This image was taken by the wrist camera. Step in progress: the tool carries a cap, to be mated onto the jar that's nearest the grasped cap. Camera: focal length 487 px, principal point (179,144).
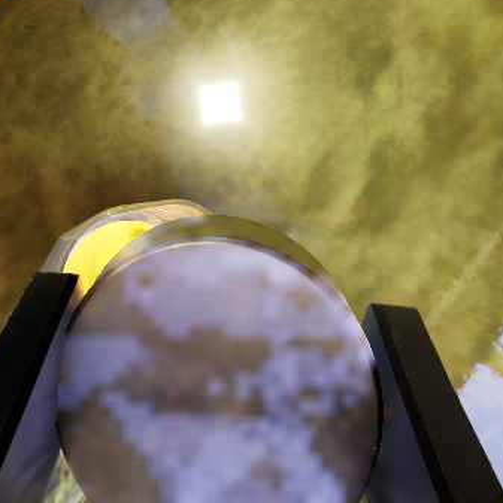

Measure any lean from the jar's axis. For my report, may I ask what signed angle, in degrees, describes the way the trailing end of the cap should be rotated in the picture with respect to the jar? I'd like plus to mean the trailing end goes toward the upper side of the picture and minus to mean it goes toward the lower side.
+9°
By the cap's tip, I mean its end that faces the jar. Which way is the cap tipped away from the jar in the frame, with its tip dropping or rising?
rising
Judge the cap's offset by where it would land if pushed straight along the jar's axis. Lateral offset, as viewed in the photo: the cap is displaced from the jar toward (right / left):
Right
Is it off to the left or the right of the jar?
right
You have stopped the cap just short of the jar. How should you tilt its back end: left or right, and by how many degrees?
Left, 4°
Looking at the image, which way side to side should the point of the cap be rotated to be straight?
Right
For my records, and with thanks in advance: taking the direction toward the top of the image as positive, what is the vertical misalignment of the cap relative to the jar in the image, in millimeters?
-4 mm
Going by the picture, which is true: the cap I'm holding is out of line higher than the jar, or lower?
lower
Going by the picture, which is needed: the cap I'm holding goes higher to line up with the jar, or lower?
higher
